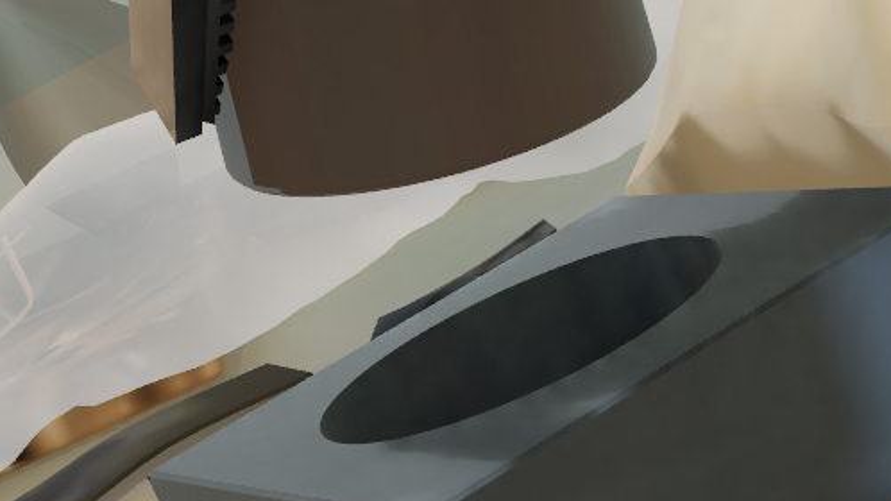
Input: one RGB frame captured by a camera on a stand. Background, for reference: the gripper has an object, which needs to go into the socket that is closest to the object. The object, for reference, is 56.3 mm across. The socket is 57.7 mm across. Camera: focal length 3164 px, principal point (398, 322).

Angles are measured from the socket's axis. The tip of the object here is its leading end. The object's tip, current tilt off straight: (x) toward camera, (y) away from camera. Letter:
y

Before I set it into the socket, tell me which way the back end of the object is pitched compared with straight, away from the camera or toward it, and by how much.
Toward the camera by 7°

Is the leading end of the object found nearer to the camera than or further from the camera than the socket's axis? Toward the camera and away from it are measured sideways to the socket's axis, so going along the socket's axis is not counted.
Nearer

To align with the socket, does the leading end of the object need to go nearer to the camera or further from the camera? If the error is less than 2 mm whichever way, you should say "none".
Further
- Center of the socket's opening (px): (519, 336)
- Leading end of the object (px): (442, 116)
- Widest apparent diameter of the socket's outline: 440 px
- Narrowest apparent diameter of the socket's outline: 105 px
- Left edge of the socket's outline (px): (319, 429)
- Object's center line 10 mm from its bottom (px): (422, 41)
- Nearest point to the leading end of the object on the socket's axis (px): (416, 116)
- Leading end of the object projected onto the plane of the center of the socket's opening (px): (546, 340)
